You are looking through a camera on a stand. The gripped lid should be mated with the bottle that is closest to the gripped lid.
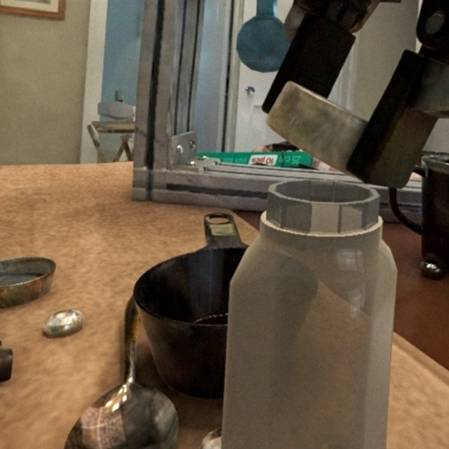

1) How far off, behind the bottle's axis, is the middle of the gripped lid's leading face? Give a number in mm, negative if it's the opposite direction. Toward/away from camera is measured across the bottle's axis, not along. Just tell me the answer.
0.2
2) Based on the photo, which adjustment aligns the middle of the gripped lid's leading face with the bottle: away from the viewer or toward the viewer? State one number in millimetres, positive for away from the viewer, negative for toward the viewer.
-0.2
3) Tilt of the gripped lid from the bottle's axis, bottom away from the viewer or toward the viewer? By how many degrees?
Toward, 1°
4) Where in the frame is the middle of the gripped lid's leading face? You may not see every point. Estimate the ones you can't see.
(321, 153)
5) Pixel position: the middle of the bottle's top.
(323, 189)
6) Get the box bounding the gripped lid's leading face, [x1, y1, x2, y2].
[263, 121, 377, 187]
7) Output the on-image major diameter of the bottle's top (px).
112 px
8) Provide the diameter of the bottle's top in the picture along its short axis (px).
24 px
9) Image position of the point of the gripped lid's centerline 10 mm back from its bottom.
(336, 125)
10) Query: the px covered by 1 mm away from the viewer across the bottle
0.7
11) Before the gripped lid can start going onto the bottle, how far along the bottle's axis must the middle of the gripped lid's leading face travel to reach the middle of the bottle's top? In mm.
11.5 mm
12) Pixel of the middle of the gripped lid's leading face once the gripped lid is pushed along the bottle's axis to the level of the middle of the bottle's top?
(318, 189)
